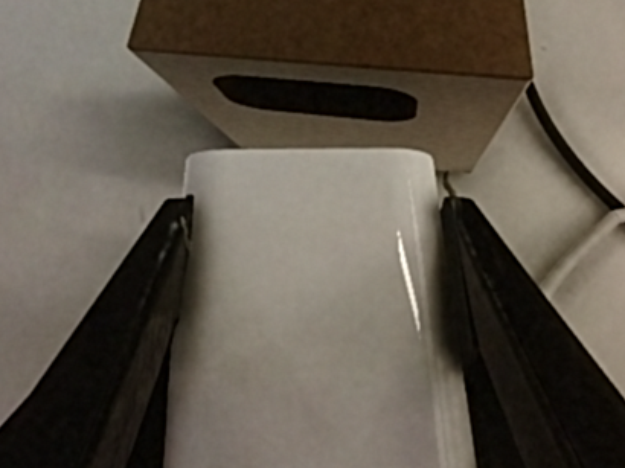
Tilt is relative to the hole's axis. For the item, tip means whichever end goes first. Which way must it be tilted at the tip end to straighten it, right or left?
right
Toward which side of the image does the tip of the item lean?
Left
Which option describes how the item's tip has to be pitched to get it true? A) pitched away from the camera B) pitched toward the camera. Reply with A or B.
B
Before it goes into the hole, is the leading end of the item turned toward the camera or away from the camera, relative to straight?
away
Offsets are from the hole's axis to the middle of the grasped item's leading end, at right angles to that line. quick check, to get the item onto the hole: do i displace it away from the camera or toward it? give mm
away from the camera, 14 mm
